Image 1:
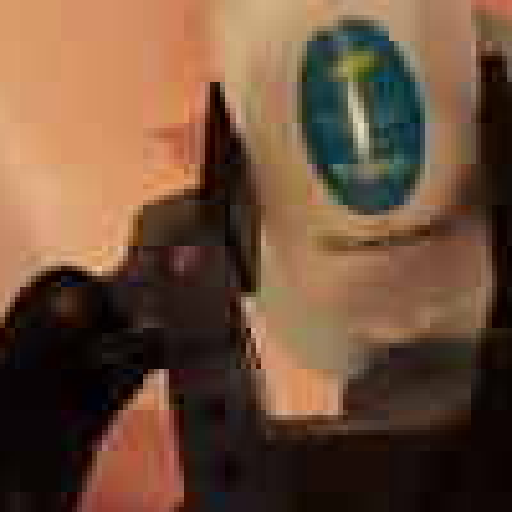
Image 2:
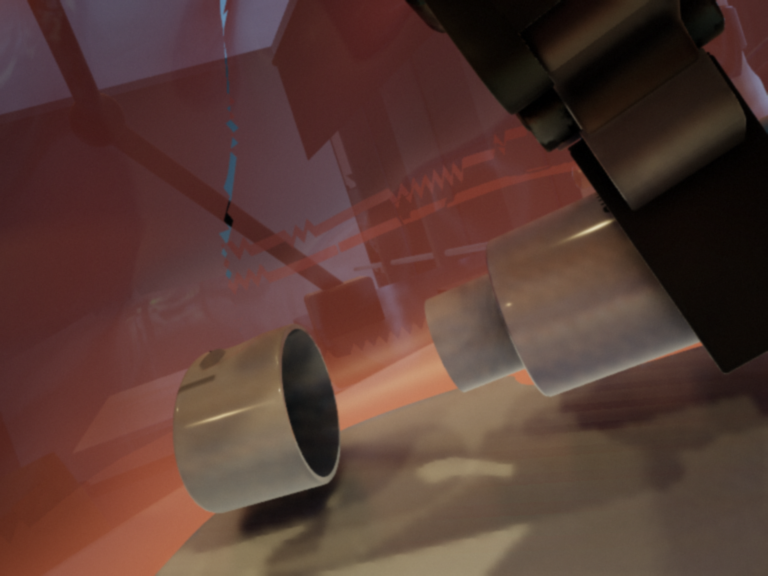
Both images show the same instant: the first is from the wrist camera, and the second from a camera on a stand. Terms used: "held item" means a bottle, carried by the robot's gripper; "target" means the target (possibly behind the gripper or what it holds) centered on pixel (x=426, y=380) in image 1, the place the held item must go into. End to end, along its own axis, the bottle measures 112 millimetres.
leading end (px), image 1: (395,310)
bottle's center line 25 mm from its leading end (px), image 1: (380,232)
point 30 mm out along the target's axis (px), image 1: (391,292)
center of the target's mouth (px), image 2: (313,398)
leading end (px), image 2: (446,345)
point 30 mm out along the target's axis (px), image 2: (469,349)
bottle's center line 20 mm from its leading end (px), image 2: (550,302)
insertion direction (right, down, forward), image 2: [-0.95, 0.31, 0.08]
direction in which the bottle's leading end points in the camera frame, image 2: [-0.89, 0.39, 0.25]
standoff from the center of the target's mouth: 26.2 mm
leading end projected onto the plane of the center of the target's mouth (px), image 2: (309,387)
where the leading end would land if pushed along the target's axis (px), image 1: (425,387)
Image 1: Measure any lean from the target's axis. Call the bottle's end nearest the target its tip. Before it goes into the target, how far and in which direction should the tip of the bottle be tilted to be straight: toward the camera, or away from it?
9° toward the camera
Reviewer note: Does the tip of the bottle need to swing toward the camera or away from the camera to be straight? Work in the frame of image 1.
The tip needs to swing 9° toward the camera.
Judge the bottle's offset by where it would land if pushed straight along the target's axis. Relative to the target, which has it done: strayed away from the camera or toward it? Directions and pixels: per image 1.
toward
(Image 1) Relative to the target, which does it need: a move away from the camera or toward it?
away
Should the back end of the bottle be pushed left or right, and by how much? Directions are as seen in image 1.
Left, 8°
